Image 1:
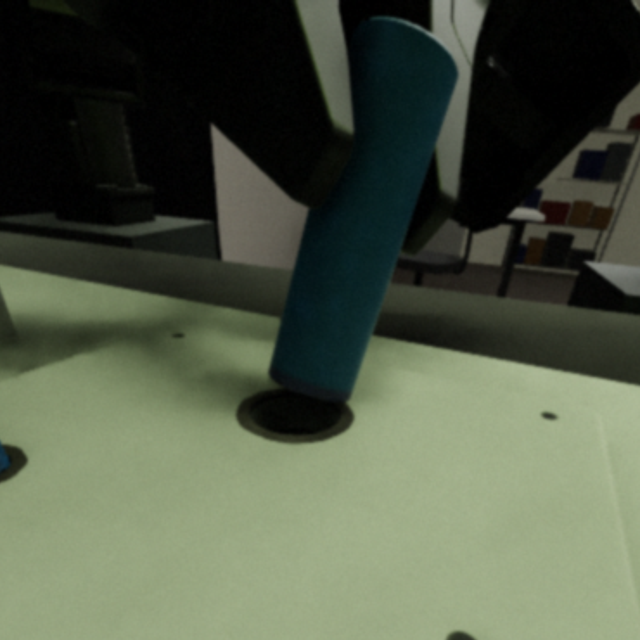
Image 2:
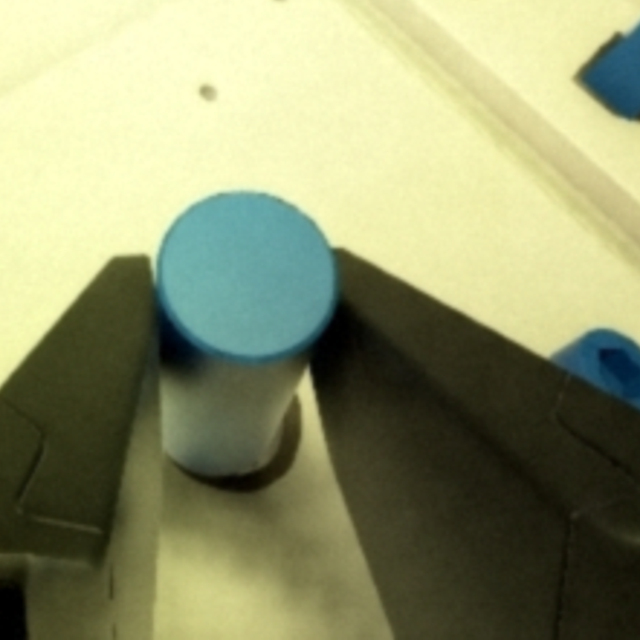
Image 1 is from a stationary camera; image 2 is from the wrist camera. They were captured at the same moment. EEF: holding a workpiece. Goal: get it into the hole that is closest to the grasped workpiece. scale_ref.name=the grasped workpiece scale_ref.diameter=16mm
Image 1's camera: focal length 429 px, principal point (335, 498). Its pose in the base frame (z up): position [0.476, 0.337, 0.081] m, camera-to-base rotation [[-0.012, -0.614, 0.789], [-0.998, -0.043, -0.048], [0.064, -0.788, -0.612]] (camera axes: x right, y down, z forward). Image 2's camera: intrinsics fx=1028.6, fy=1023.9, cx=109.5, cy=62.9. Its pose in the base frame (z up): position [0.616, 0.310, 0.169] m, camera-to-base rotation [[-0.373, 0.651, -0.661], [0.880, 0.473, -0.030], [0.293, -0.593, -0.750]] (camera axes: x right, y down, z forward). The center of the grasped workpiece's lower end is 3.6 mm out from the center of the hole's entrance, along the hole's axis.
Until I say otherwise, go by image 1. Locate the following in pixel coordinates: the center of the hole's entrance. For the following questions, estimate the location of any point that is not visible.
(295, 412)
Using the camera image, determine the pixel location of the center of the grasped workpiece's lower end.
(309, 387)
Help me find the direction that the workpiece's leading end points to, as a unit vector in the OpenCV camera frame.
[-0.31, 0.87, 0.40]
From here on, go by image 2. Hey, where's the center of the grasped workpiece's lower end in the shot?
(213, 411)
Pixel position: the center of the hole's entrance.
(226, 407)
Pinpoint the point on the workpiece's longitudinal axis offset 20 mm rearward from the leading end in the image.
(224, 366)
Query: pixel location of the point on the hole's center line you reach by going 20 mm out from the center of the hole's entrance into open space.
(290, 349)
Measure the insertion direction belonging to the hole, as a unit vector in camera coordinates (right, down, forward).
[-0.29, 0.59, 0.75]
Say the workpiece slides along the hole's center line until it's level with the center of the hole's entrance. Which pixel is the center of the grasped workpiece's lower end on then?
(203, 420)
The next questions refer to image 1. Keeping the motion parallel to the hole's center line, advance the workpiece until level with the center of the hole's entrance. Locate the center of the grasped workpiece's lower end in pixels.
(308, 405)
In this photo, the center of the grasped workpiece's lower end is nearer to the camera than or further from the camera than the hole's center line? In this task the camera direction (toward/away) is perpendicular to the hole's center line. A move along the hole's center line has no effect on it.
Further
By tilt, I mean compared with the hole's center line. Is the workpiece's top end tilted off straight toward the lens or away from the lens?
Away from the lens, 12 degrees.
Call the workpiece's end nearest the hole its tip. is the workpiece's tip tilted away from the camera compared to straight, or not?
no
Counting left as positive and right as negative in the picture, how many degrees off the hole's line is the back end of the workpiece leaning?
-15°
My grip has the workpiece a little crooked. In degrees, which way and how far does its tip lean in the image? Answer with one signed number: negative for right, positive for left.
15°
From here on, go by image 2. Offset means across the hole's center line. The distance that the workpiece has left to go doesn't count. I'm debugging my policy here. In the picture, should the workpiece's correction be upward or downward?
Upward
